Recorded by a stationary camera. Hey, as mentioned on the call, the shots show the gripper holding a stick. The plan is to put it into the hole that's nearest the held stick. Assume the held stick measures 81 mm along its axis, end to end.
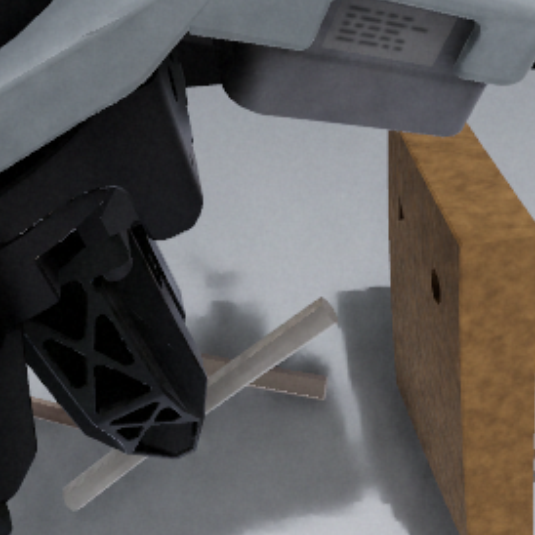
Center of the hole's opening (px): (435, 287)
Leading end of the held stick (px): (330, 310)
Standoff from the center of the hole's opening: 24 mm
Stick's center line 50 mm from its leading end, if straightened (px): (106, 353)
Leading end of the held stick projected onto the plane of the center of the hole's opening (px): (435, 292)
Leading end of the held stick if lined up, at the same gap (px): (329, 305)

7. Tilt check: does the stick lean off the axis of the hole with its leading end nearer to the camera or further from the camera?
Nearer

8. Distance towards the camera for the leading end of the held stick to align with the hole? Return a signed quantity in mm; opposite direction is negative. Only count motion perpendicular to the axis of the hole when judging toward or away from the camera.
1

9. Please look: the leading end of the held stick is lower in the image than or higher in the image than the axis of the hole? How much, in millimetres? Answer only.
Lower, 1 mm
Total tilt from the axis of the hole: 30°
